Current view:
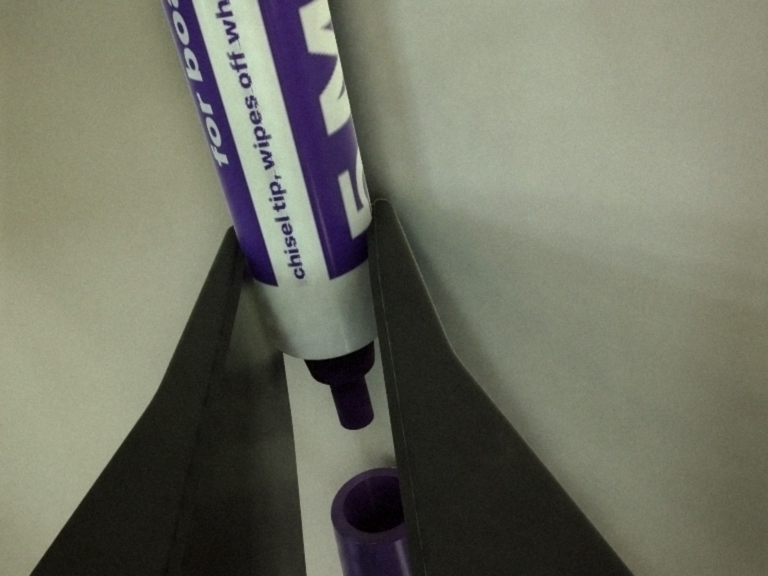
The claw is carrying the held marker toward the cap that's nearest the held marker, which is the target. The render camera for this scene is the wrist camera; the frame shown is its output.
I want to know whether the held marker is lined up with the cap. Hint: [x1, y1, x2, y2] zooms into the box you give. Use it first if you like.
[210, 160, 620, 570]
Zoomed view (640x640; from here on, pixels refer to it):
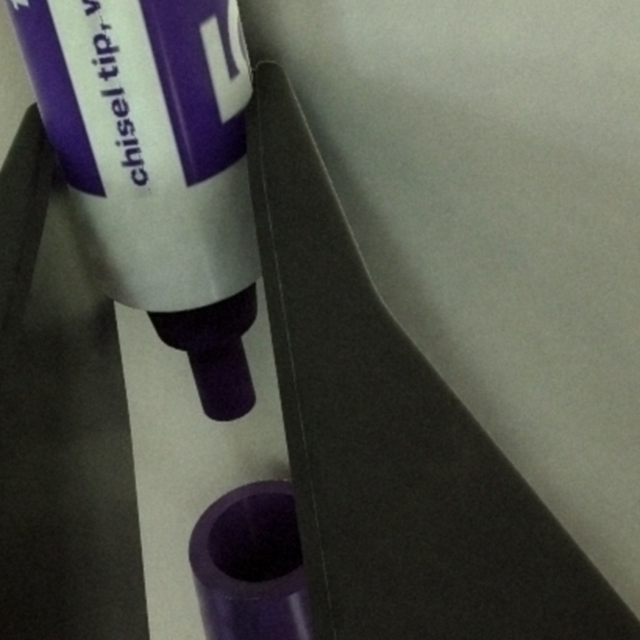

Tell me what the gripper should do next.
It's lined up and straight, so push it straight in.
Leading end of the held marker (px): [233, 418]
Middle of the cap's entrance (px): [263, 535]
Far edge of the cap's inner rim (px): [252, 495]
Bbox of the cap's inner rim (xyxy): [208, 492, 319, 581]
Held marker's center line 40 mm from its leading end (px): [129, 29]
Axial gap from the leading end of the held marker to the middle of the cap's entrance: 16.0 mm
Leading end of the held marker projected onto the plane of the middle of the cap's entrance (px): [264, 535]
